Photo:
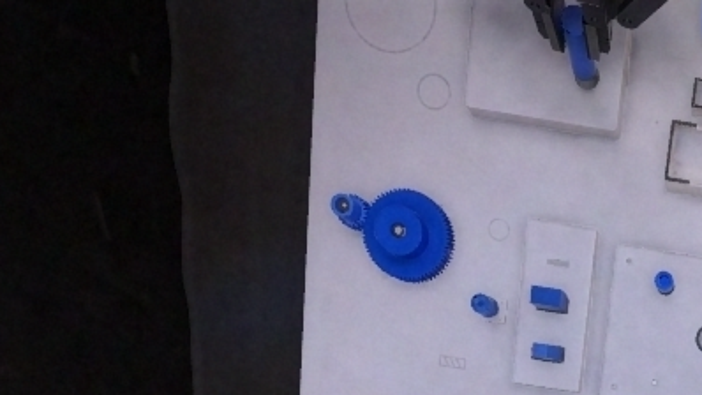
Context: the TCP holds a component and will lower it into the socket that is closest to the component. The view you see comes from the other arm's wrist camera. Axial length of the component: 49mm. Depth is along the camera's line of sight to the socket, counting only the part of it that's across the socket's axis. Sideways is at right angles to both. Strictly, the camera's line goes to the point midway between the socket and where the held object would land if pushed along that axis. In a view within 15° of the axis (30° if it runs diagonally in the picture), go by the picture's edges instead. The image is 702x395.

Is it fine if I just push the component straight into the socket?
No. Swing the component's tail end 5.8 deg left and 4.4 deg away from the camera, pivoting on its bottom. Then guide it straight in.
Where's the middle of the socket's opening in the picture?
(587, 76)
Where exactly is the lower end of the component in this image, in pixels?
(584, 67)
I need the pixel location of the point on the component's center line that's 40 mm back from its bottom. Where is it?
(576, 29)
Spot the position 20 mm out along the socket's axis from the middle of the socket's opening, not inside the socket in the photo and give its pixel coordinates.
(579, 57)
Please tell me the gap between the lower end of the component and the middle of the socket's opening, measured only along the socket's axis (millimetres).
9.3 mm
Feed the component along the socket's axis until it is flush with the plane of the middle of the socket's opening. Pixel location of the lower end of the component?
(587, 76)
